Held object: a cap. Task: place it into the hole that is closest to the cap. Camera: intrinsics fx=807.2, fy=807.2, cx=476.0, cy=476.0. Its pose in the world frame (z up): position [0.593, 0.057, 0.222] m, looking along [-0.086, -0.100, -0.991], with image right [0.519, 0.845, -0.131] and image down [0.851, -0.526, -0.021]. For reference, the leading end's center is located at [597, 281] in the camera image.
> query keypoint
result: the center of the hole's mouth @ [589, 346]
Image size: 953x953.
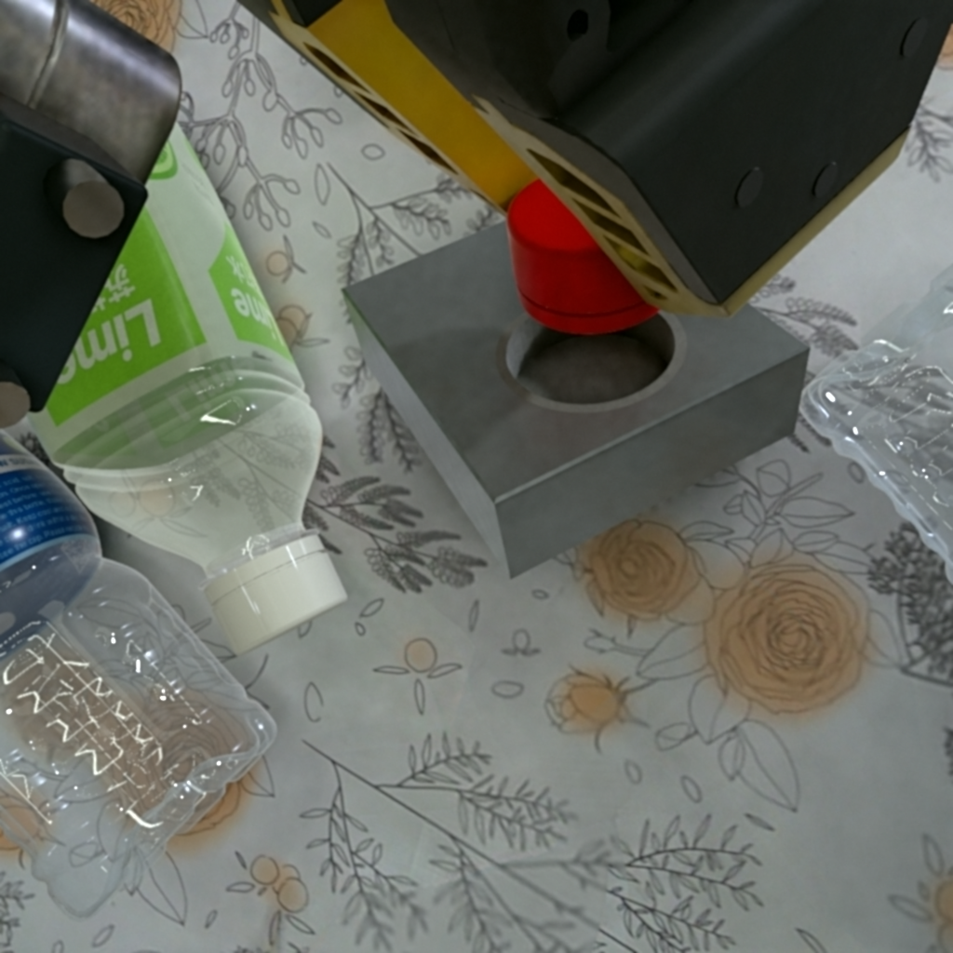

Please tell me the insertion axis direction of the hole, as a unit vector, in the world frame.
[0.58, -0.29, -0.76]
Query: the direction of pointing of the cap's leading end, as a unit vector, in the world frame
[0.57, -0.25, -0.78]
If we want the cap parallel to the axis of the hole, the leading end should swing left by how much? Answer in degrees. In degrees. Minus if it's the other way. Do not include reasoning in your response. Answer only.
+1
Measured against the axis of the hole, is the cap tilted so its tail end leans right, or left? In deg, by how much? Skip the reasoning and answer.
1° left
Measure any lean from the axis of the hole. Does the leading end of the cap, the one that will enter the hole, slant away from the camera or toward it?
away
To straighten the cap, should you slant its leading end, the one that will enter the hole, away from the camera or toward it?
toward
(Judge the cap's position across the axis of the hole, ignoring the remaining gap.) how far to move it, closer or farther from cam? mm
closer, 5.4 mm
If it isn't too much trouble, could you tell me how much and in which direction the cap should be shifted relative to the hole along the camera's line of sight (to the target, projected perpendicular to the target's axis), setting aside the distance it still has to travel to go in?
5.4 mm toward the camera
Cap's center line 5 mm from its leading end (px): [595, 259]
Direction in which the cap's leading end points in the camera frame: [0.18, 0.63, 0.75]
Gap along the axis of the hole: 10.7 mm
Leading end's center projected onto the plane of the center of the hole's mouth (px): [600, 327]
